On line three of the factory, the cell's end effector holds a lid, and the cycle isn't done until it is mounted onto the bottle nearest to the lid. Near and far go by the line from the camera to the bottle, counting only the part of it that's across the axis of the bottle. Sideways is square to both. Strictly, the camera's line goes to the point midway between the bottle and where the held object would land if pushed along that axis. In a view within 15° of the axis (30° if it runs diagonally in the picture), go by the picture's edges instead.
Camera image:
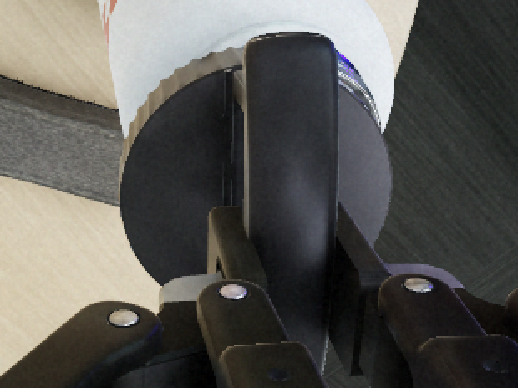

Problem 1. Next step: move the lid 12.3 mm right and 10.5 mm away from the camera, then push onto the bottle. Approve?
No. Tilt the lid's rear end 10° away from the camera, pivoting on its leading end. Then make that move, and guide it straight on.
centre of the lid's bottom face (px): (243, 170)
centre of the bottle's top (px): (286, 156)
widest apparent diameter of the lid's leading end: 252 px
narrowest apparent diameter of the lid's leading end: 230 px
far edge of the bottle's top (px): (319, 227)
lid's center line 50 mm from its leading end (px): (277, 250)
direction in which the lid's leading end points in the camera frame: [-0.01, -0.42, 0.91]
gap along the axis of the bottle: 12.7 mm
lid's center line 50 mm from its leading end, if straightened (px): (292, 281)
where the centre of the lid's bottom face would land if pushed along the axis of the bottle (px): (234, 148)
